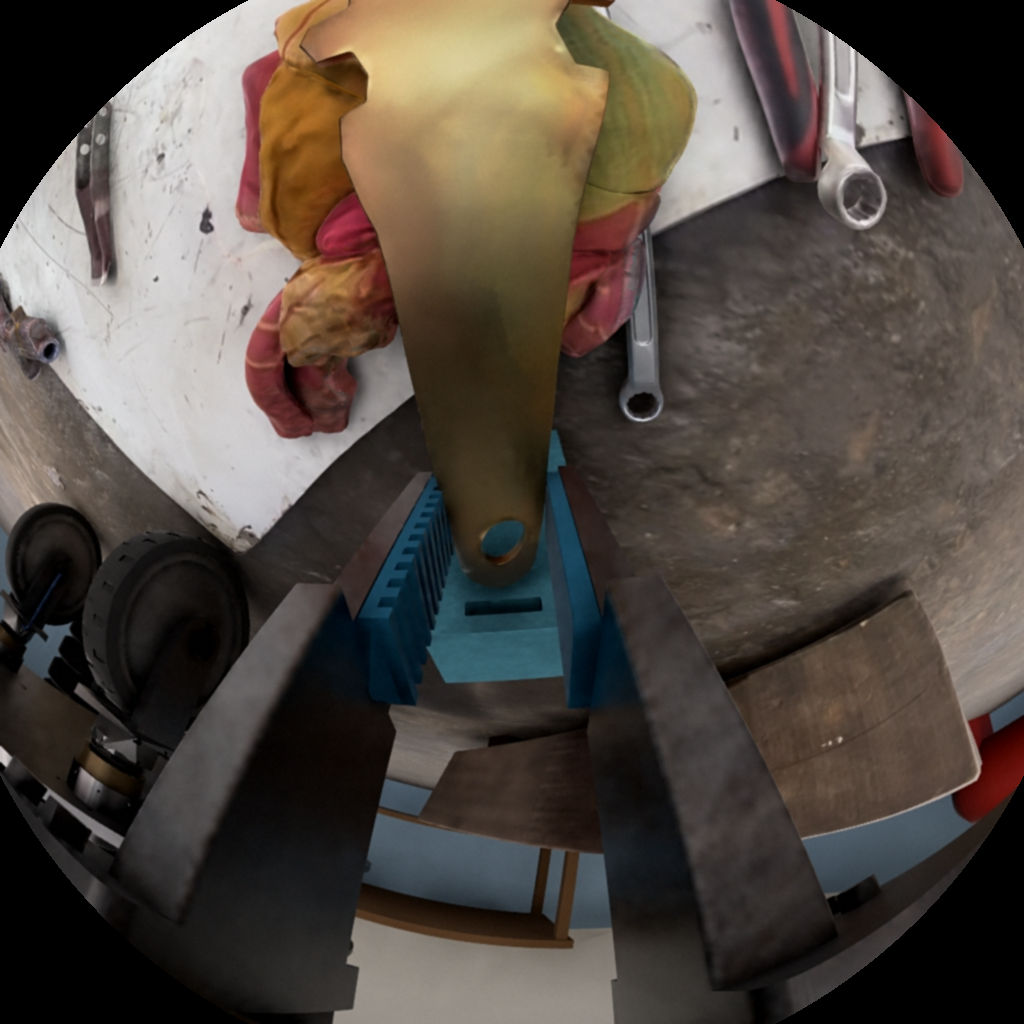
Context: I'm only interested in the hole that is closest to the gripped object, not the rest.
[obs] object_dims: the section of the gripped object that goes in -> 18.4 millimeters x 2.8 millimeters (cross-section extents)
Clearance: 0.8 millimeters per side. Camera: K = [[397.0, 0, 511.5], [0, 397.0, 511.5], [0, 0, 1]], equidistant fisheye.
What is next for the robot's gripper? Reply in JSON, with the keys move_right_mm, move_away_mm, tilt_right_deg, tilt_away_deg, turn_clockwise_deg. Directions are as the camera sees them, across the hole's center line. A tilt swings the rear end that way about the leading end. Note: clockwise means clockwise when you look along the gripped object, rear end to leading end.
{"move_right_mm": 0.0, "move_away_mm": -5.3, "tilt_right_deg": -1, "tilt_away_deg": 0, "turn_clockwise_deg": 6}
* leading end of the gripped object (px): (500, 584)
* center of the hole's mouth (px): (503, 606)
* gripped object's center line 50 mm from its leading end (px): (483, 414)
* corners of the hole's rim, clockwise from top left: (465, 601), (541, 596), (542, 610), (464, 616)
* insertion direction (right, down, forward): [0.05, 0.71, 0.70]
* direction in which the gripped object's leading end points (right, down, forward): [0.04, 0.71, 0.70]
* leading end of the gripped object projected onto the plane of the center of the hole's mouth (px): (500, 589)
